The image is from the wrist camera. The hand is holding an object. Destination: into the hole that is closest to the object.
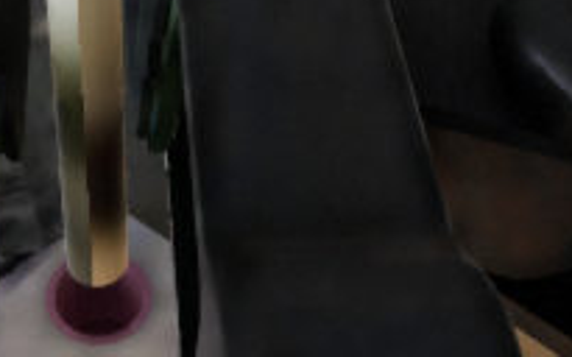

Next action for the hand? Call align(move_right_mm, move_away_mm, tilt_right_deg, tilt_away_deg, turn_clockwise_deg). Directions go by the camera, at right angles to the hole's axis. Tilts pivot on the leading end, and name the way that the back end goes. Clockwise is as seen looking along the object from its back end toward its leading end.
align(-0.2, 0.0, -1, -2, 0)

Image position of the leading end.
(97, 260)

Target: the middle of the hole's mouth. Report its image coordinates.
(98, 295)

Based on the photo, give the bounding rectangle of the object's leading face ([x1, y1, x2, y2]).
[66, 235, 128, 287]

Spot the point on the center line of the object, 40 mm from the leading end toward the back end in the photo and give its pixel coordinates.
(86, 39)

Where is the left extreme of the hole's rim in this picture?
(53, 298)

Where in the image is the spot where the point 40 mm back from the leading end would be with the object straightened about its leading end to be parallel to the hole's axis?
(83, 45)

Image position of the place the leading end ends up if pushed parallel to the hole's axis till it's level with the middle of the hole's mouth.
(99, 295)
